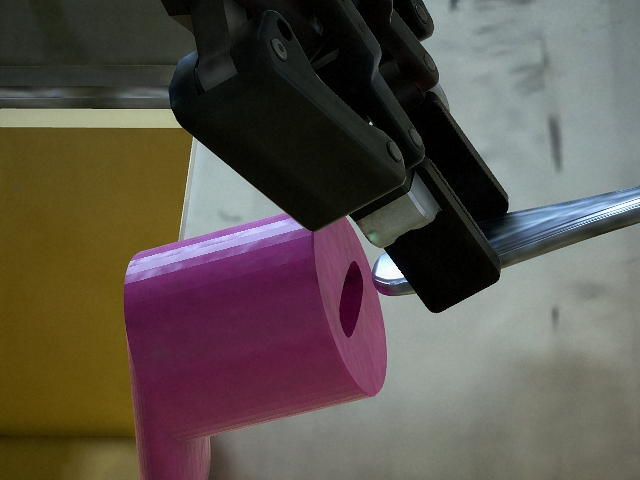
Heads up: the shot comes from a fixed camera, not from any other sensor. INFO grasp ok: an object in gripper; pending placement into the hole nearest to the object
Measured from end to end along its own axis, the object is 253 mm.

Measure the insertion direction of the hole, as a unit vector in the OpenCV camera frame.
[-0.93, 0.24, 0.29]
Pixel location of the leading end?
(372, 276)
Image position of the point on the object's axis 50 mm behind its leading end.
(556, 226)
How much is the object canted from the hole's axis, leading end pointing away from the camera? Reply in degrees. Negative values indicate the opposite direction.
-1
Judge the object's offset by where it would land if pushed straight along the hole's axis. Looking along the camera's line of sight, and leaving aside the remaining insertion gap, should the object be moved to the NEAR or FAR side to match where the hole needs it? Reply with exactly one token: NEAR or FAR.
FAR
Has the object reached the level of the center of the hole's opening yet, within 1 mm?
no
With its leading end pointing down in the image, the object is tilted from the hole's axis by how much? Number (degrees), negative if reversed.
+1
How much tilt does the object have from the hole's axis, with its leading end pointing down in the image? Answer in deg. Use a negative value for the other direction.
+1
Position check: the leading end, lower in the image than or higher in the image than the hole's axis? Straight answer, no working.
higher
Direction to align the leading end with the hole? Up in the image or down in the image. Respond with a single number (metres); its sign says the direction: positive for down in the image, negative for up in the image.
+0.0043
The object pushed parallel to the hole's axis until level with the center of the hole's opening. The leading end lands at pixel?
(342, 284)
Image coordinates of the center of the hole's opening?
(351, 298)
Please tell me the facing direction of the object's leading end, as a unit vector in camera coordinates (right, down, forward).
[-0.93, 0.26, 0.27]
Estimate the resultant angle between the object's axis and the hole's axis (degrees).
1 degree
